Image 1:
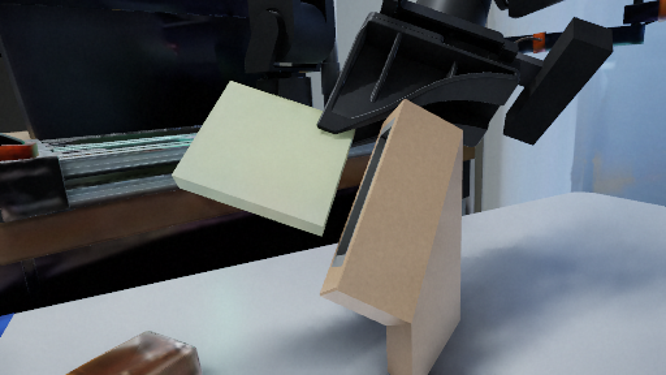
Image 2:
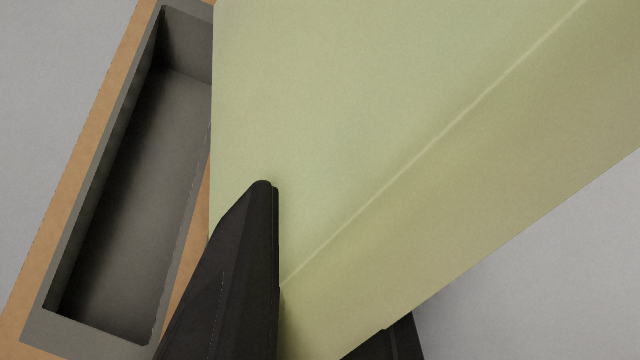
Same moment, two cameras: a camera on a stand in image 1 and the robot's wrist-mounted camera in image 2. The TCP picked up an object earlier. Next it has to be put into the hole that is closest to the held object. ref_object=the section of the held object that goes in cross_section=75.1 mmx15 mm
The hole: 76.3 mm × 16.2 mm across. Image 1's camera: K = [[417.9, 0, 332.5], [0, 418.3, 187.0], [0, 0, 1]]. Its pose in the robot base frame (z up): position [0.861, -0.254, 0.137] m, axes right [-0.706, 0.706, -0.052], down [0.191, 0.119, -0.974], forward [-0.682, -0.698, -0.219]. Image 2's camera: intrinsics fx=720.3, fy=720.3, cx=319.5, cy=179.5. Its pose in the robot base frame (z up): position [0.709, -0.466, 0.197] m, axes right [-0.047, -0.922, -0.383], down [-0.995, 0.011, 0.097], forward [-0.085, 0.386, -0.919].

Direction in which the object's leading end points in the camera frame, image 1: [0.96, 0.27, -0.06]
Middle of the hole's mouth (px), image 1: (364,188)
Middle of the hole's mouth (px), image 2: (156,144)
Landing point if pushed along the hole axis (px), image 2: (234,204)
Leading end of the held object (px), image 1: (340,175)
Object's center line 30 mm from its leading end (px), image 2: (355,40)
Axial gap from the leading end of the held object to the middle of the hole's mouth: 11.2 mm

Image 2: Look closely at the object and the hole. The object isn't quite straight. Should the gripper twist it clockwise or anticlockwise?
clockwise

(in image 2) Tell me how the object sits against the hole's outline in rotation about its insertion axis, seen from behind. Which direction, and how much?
Counterclockwise, 9.8 degrees

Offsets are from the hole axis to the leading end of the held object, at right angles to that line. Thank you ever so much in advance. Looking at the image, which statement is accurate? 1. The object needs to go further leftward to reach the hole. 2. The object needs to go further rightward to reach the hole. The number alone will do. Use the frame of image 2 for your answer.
1

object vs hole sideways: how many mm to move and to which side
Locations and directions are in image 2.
16.0 mm, left
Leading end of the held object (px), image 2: (249,165)
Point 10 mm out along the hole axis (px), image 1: (347,179)
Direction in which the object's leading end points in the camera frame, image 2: [-0.55, 0.56, 0.62]

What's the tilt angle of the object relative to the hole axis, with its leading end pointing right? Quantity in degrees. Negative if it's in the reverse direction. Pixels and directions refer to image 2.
-15.1

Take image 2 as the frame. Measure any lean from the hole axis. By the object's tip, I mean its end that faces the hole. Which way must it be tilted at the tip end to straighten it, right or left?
right

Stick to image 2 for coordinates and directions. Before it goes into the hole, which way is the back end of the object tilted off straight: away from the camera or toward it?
The back end is tilted 4.5° away from the camera.
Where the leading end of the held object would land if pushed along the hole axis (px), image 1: (358,184)

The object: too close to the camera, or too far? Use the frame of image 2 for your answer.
Too close

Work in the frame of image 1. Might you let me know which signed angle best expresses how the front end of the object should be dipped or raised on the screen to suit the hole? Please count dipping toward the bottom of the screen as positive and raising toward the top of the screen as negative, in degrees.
+10.6°
